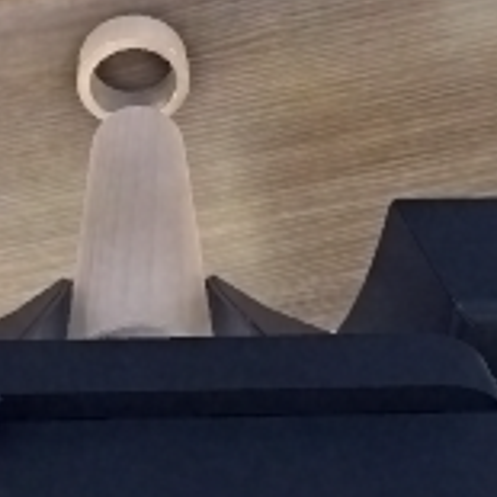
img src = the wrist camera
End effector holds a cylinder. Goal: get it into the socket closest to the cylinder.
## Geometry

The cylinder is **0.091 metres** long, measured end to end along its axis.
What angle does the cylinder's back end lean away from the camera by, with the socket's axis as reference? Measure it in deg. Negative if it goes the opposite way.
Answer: -17
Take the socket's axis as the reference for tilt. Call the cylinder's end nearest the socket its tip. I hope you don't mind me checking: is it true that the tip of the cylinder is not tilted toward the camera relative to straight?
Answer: Yes
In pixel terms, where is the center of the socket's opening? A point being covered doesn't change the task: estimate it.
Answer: (133, 84)
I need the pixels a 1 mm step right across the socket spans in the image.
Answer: 2.7
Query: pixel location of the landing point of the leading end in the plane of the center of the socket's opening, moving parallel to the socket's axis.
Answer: (135, 84)
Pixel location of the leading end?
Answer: (137, 150)
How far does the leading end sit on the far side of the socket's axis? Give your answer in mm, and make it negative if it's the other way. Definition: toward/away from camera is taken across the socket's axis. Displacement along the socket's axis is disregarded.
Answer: 0.0
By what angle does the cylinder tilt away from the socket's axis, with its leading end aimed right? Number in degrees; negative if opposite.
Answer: 1
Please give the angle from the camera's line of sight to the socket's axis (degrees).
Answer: 40
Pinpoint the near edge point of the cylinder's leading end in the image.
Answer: (136, 105)
